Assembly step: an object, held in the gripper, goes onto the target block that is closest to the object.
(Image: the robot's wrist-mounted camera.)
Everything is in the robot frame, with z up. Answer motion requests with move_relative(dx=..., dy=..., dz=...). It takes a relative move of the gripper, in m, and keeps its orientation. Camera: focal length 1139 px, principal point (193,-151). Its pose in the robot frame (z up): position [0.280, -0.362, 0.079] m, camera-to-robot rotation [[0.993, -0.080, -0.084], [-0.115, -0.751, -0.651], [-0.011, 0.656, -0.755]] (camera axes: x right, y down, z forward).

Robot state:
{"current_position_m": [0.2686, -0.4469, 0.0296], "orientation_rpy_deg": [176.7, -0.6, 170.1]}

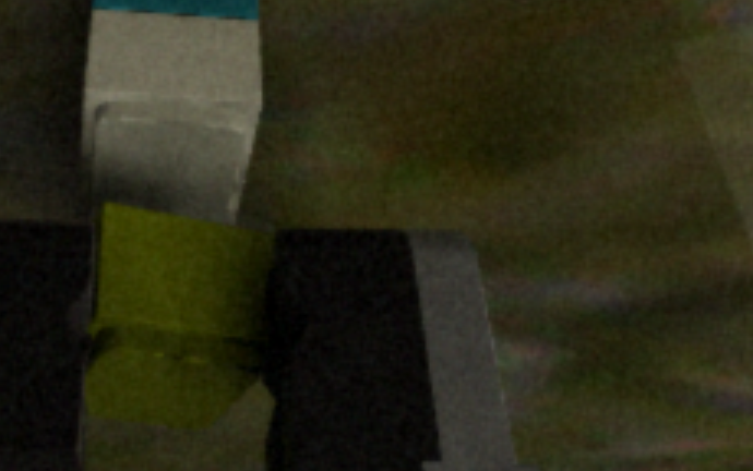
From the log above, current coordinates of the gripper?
[0.2686, -0.4469, 0.0296]
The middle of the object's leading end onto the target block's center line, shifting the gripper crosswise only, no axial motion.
move_relative(dx=-0.0002, dy=-0.0002, dz=0.0000)
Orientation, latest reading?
[176.7, -0.6, 170.1]
